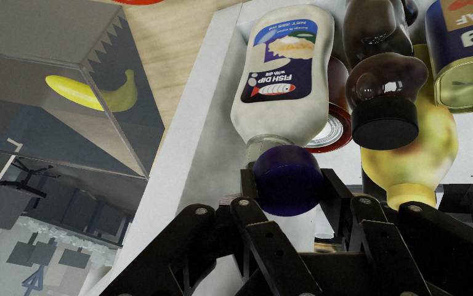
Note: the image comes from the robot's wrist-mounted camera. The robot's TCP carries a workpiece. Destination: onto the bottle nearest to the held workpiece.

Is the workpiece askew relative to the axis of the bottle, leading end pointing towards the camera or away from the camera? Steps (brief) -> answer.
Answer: Leading end at (284, 172)
10 mm back along its center line: (287, 183)
If it were straight, that would be at (282, 187)
The difference has a component of 2.8 px towards the camera
At about 0.69 px/mm, that's 2.8 / 0.69 = 4.1 mm
Its rear end leans asin(4.1 / 10) = 24° that way, so its leading end points away from the camera
=> away
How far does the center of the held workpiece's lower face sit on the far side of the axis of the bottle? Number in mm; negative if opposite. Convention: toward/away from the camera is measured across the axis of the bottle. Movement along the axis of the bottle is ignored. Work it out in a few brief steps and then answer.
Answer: Leading end at (284, 172), bottle at (268, 171)
Gap along the axis ≈ 11.5 mm
Pushed straight on, it lands at (286, 155)
Its miss has a component of 18.5 px towards the camera
Scale that way ≈ 0.69 px/mm
Offset = 18.5 / 0.69 = 26.8 mm
=> -26.8
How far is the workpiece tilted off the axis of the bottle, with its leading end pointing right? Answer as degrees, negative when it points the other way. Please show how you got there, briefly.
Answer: Leading end at (284, 172)
10 mm back along its center line: (287, 183)
If it were straight, that would be at (282, 187)
The difference has a component of 3.8 px right
At about 1.75 px/mm, that's 3.8 / 1.75 = 2.2 mm
Its rear end leans asin(2.2 / 10) = 13° that way, so its leading end points left
=> -13
